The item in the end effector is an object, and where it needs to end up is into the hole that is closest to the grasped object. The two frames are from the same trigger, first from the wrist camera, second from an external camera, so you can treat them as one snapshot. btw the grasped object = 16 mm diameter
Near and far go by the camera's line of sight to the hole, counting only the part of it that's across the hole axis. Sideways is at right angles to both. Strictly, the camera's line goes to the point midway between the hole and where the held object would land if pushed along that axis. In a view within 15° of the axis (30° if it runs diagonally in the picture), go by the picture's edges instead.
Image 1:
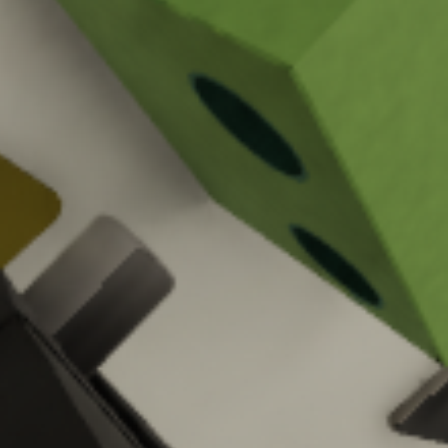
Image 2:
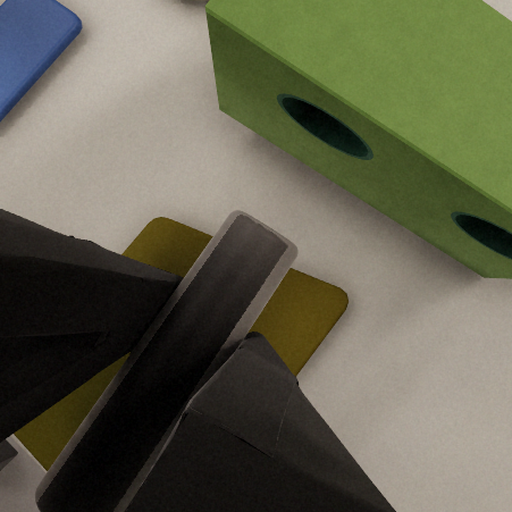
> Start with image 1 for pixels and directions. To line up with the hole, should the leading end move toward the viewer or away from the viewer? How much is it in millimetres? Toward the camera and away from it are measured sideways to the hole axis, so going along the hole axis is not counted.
2 mm toward

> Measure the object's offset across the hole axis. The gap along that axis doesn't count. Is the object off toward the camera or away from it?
away

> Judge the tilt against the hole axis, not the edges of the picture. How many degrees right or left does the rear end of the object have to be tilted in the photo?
1.8° right.

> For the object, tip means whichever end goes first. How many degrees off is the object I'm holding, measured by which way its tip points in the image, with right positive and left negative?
1.8°
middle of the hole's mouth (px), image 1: (247, 127)
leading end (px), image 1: (142, 244)
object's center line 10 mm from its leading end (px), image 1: (96, 293)
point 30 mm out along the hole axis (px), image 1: (112, 275)
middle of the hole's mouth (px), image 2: (325, 128)
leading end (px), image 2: (268, 227)
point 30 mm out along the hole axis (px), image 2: (242, 250)
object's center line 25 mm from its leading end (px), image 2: (192, 339)
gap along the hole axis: 24 mm
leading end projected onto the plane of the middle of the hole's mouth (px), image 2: (331, 133)
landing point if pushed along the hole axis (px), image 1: (246, 130)

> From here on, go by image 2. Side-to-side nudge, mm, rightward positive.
-2 mm

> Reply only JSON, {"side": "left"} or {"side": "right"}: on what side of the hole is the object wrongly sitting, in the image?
{"side": "right"}

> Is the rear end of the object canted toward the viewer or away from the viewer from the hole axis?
away

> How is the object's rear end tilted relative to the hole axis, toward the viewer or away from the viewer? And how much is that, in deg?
2.0 degrees away

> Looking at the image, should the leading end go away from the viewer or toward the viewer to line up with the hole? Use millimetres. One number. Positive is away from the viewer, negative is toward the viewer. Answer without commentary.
-1
